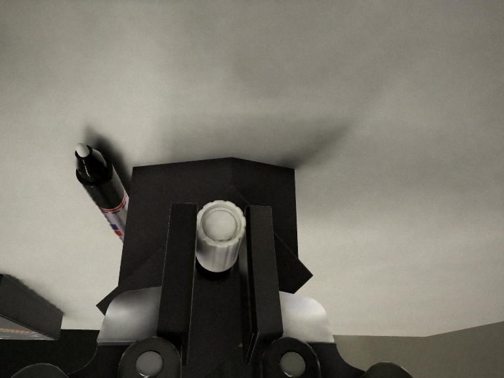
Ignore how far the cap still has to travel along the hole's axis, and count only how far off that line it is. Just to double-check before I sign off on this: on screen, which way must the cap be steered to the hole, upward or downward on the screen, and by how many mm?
Downward, 4.6 mm
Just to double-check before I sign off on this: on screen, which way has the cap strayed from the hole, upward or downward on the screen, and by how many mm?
Upward, 4.6 mm
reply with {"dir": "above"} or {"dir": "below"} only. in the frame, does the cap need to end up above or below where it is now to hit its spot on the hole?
{"dir": "below"}
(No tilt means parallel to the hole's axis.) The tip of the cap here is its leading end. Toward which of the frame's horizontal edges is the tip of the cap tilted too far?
Toward the bottom edge
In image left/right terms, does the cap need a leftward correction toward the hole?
Yes
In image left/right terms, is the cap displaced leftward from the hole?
No
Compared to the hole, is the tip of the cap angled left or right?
Left.
